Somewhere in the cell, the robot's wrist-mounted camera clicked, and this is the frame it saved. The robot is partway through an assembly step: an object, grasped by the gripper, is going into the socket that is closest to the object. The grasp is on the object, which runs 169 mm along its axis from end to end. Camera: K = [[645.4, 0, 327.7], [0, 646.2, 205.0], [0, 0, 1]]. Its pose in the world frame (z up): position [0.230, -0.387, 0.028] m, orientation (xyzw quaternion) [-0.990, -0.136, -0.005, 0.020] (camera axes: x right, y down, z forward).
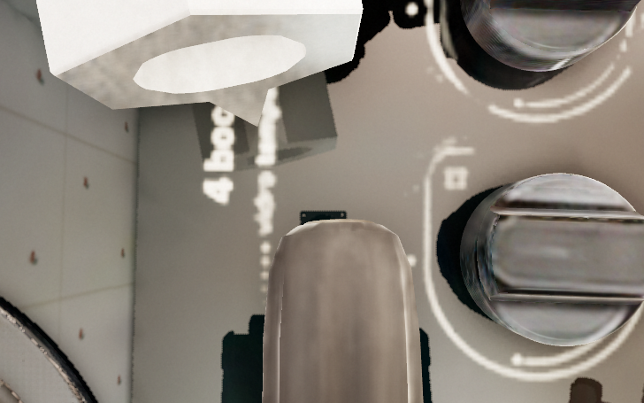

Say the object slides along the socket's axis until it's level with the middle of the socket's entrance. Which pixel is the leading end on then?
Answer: (304, 58)
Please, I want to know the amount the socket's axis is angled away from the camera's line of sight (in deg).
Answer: 75 degrees
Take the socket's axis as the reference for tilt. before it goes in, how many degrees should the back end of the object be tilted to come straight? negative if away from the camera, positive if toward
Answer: -7°
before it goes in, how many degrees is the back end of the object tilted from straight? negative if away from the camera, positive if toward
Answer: +7°
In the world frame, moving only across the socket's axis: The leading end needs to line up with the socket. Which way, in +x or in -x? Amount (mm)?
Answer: -x, 12 mm
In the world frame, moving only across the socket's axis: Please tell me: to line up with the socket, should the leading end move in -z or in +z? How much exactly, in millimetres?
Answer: +z, 5 mm
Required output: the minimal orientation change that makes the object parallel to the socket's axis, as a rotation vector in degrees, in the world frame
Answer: [6, 3, 11]
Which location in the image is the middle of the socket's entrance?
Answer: (222, 67)
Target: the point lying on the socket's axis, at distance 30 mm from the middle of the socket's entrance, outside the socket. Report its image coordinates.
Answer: (258, 244)
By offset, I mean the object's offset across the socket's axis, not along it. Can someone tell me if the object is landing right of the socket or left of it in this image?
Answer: It's landing right of it.
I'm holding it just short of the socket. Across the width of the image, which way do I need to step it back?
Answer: To the left.
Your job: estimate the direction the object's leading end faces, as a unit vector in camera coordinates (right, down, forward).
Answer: [-0.02, -0.99, 0.16]
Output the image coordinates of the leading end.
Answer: (339, 223)
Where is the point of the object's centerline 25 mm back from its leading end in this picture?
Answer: (342, 372)
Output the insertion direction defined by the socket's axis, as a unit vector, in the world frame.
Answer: [-0.46, 0.89, 0.00]
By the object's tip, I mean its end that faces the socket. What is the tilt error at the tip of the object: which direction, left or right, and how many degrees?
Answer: Right, 11°
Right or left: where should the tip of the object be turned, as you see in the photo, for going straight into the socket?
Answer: left
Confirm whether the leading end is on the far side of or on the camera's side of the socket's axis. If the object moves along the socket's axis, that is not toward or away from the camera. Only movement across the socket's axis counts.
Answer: Far side
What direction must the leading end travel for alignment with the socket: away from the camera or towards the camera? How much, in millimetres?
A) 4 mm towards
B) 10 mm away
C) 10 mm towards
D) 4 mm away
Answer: A
